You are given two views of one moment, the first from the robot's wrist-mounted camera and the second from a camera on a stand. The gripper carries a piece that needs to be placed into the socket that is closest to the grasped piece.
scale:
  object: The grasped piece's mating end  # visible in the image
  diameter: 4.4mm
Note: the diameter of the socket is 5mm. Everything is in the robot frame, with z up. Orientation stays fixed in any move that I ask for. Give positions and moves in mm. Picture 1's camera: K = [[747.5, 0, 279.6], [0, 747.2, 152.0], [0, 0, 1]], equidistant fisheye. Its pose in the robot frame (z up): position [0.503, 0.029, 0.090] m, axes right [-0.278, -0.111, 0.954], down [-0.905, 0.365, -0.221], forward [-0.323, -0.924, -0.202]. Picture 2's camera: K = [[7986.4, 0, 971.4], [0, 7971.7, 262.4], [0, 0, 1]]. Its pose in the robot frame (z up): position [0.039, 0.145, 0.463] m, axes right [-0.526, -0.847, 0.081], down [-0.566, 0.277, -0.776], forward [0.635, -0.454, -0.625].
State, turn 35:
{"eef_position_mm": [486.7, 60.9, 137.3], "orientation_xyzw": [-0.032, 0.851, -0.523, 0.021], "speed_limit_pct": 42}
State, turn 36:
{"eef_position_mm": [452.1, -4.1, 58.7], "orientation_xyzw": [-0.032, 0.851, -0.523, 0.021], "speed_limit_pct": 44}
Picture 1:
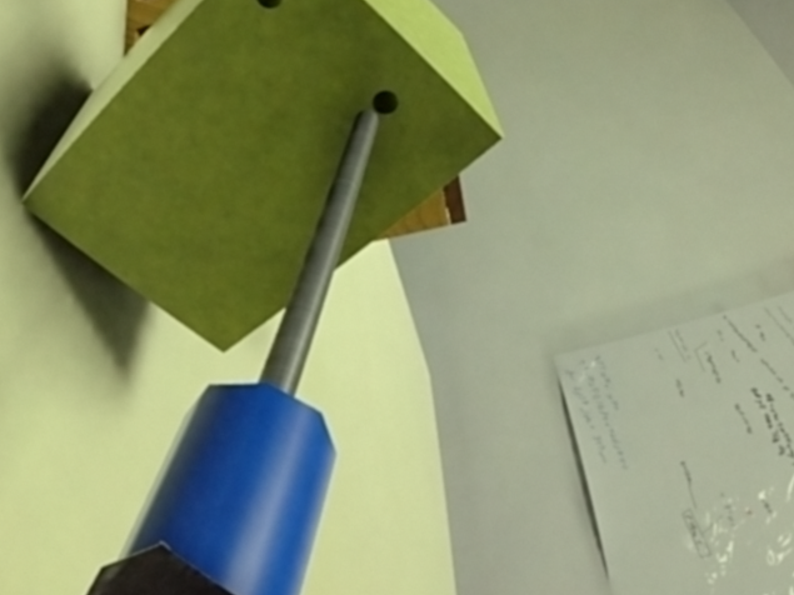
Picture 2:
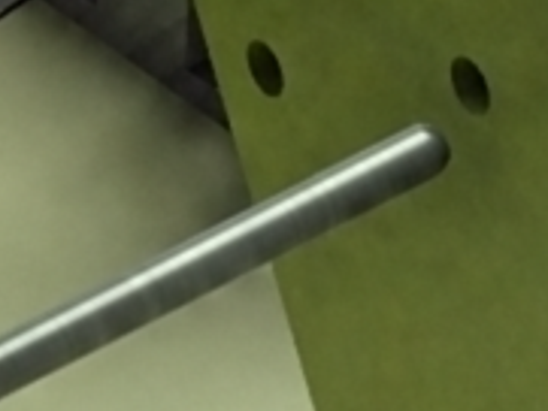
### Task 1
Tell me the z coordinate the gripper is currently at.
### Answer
58.7 mm

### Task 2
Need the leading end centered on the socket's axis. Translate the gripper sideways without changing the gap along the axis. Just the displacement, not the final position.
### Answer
[0.7, 0.1, 3.7]

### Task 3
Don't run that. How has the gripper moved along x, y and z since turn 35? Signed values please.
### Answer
[-34.6, -65.0, -78.6]
